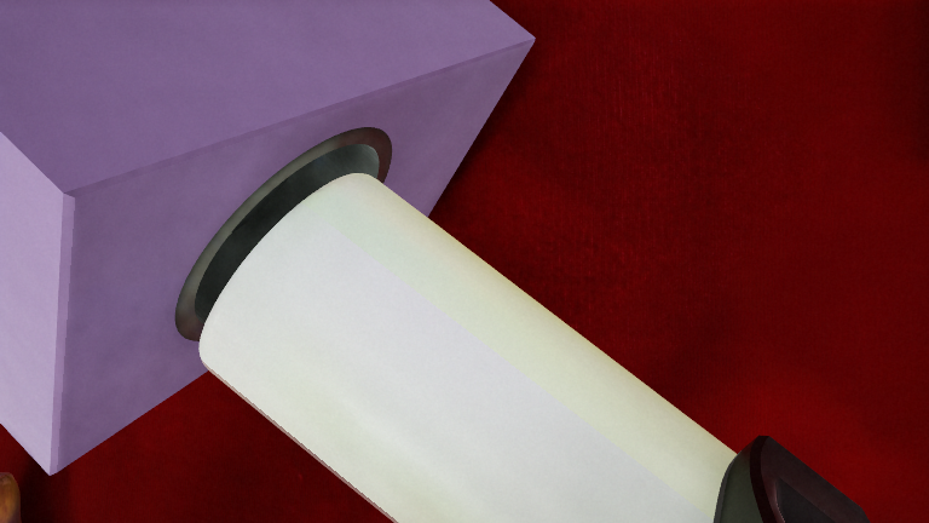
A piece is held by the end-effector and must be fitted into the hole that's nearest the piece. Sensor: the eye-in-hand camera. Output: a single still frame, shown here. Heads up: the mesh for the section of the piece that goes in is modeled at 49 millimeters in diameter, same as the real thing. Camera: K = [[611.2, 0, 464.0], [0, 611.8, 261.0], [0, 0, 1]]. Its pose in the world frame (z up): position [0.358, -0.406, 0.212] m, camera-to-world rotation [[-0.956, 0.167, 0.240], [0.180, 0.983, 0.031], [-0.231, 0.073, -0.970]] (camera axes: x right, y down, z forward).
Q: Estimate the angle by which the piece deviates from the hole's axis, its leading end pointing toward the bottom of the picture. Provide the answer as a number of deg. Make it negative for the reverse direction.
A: +4.5

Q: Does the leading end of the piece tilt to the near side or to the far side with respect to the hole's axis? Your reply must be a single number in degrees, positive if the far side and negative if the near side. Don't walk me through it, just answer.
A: -0.6

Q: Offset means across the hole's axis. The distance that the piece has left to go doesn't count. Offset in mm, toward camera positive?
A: 8.2 mm

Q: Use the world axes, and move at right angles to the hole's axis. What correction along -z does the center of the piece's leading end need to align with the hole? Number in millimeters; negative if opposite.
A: +9.5

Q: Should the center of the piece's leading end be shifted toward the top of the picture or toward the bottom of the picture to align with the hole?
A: Up

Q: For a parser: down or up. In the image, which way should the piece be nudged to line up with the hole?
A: up

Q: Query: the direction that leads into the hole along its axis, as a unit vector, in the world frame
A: [0.63, -0.78, 0.00]

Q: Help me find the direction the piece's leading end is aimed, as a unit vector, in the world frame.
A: [0.68, -0.73, 0.04]

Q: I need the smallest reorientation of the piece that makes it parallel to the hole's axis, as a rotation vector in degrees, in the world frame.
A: [2, 1, -4]
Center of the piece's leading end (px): [291, 268]
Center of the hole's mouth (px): [295, 237]
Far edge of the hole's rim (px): [320, 263]
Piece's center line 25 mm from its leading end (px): [388, 344]
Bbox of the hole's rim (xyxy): [195, 144, 379, 326]
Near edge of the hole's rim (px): [259, 200]
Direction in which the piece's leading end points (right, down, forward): [-0.79, -0.60, 0.10]
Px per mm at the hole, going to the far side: 1.6
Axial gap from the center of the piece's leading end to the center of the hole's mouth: 6.9 mm
